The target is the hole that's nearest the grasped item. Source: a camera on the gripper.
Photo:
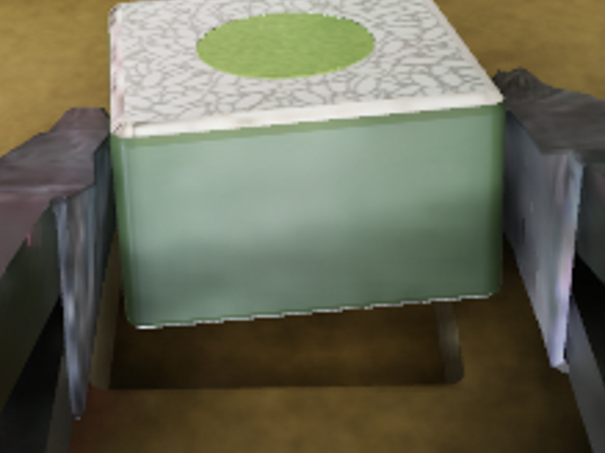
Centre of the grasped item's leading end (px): [291, 217]
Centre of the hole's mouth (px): [271, 253]
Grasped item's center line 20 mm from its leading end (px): [286, 55]
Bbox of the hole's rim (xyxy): [87, 138, 466, 390]
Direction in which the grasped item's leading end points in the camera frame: [0.05, 0.92, 0.39]
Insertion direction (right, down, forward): [0.06, 0.82, 0.57]
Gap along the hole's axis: 5.5 mm
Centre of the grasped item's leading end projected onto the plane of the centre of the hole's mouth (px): [292, 253]
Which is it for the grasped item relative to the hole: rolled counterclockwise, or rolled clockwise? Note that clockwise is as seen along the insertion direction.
Counterclockwise
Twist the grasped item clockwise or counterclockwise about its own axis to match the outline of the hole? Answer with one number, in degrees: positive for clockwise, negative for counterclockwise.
6.8
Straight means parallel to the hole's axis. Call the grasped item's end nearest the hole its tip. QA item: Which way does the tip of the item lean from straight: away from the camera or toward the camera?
The tip leans 11.6° toward the camera.
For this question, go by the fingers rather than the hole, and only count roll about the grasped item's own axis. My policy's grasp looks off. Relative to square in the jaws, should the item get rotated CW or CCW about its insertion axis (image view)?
CW
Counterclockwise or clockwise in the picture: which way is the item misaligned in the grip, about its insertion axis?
counterclockwise
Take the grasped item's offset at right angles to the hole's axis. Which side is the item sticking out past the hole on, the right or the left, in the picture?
right
